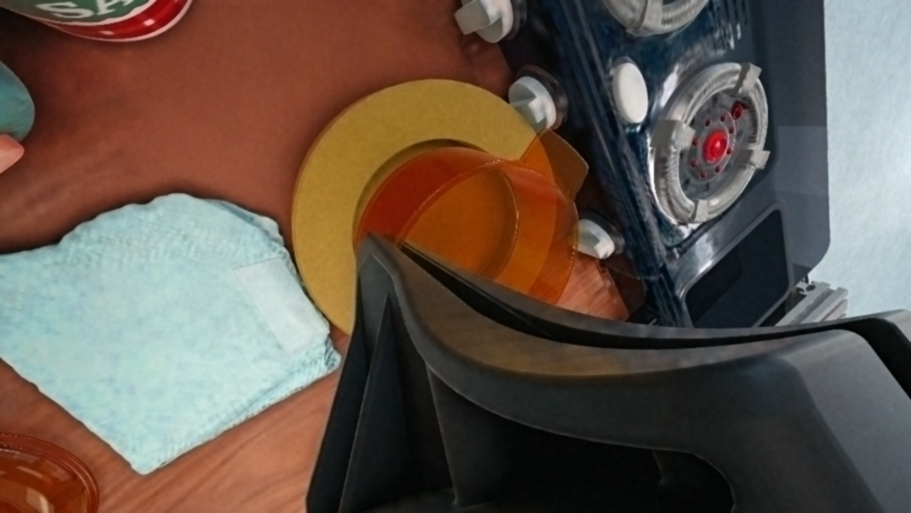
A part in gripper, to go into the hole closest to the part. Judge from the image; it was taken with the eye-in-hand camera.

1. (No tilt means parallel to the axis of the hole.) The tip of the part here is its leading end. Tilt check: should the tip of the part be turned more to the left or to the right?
right
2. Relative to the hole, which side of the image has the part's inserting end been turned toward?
Left
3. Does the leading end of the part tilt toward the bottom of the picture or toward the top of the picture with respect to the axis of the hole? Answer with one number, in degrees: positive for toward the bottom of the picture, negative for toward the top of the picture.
-7
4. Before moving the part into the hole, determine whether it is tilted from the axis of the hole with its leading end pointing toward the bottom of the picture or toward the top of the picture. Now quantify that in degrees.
up, 7°
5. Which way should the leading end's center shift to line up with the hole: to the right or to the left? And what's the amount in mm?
right, 4.8 mm
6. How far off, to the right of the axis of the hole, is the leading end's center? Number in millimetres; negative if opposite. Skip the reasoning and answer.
-4.8
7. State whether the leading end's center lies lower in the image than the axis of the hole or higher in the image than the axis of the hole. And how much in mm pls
higher, 0.6 mm
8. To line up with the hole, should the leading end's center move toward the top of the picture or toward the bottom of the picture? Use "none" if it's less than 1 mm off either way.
none
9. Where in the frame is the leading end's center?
[445, 240]
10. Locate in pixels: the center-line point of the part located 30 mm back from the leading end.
[482, 269]
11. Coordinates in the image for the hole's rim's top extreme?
[442, 138]
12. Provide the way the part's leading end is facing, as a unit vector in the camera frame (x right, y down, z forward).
[-0.50, -0.41, 0.77]
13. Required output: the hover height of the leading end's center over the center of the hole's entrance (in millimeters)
15.2 mm
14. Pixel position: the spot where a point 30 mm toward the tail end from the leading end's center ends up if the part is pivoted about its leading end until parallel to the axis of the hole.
[474, 262]
